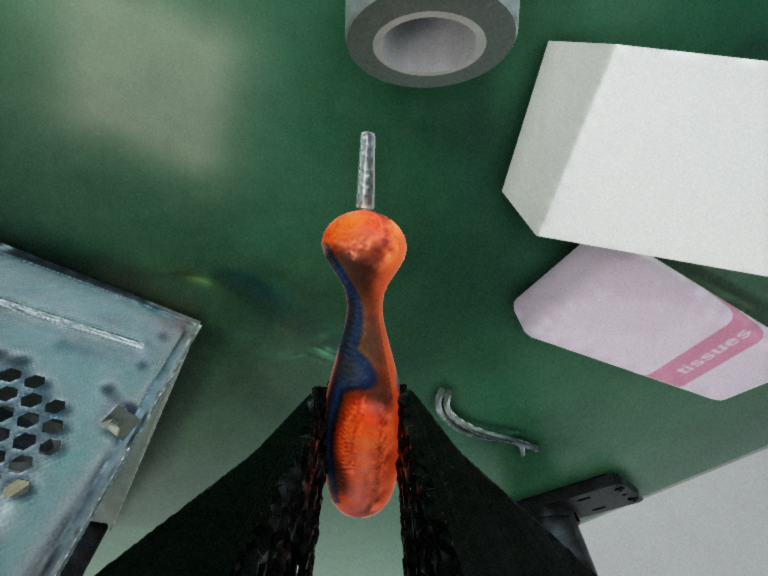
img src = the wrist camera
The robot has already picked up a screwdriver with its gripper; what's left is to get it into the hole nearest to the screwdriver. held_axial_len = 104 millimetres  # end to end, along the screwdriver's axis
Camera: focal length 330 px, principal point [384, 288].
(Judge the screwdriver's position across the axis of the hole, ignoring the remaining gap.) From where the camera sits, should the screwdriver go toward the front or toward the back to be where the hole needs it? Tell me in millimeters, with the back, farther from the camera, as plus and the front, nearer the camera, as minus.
+6 mm
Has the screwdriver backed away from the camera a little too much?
No
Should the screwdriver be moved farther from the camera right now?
Yes
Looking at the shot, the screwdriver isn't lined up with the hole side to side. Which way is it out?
Left
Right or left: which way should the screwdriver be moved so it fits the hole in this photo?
right
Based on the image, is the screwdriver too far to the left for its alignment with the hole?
Yes
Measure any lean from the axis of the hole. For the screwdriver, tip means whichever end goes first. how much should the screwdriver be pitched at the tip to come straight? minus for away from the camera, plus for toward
-10°
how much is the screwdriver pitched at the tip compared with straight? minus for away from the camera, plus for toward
+10°
